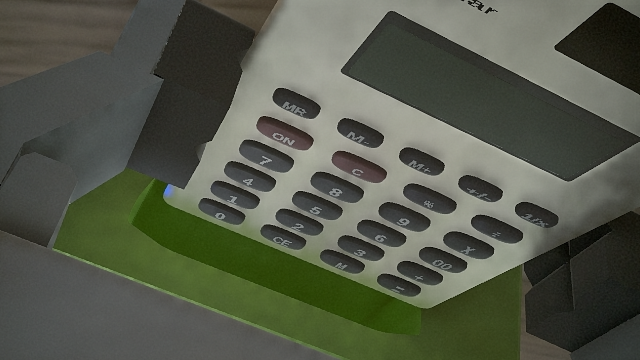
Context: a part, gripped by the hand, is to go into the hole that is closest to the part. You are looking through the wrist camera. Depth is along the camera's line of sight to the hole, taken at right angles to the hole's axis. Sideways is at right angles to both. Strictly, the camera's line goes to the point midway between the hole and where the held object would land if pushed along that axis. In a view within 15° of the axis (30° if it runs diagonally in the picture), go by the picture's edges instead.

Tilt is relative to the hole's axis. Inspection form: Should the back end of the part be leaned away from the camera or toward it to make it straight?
The back end should be leaned 6° away from the camera.
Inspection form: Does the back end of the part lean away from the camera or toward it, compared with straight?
The back end leans 6° toward the camera.
